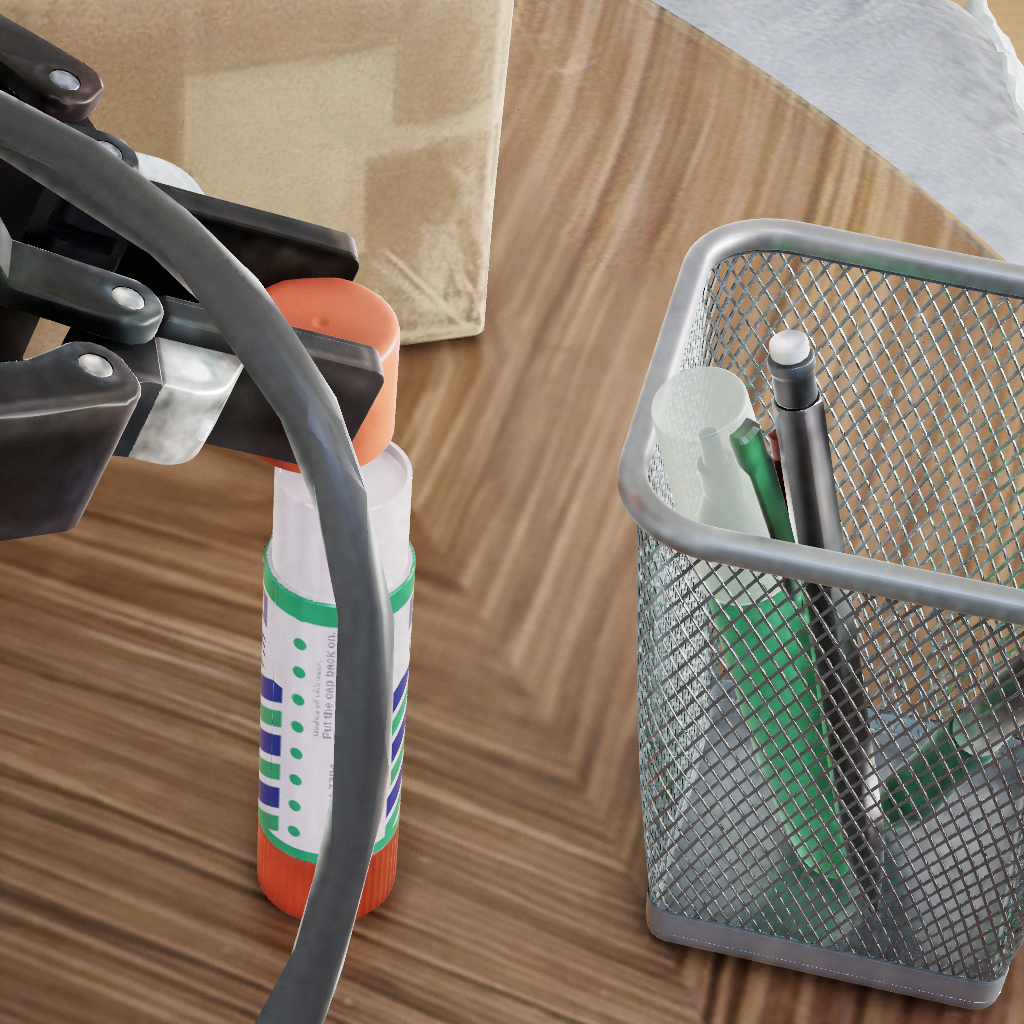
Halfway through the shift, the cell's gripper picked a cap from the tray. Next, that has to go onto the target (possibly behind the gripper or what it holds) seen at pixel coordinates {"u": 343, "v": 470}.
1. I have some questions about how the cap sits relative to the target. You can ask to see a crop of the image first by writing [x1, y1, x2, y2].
[120, 230, 440, 550]
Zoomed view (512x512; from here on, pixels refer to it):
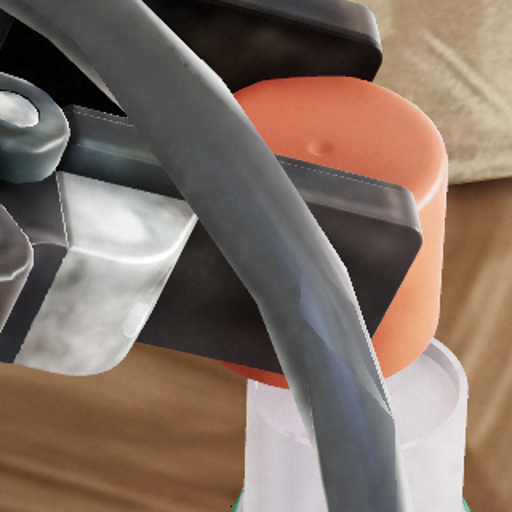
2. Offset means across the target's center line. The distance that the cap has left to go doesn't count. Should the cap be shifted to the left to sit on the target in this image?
No
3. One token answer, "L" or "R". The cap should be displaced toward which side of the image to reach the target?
R
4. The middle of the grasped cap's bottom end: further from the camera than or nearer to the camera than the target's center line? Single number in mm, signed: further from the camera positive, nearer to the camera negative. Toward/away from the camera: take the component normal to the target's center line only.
-3.0
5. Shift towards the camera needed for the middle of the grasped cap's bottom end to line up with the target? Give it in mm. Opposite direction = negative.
-3.0
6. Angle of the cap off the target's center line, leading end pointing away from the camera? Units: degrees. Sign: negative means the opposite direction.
3
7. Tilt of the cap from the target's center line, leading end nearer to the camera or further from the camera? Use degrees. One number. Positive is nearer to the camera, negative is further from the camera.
-3
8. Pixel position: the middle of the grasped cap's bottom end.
(312, 308)
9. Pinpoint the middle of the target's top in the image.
(358, 384)
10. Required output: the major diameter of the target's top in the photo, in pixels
221 px
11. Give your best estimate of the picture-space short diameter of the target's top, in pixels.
137 px
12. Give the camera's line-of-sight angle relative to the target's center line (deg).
51°
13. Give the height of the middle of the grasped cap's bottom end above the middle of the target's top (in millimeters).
12.2 mm
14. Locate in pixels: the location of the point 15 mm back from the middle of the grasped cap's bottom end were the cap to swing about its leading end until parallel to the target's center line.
(316, 191)
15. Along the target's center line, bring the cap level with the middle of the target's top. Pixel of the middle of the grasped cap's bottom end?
(308, 400)
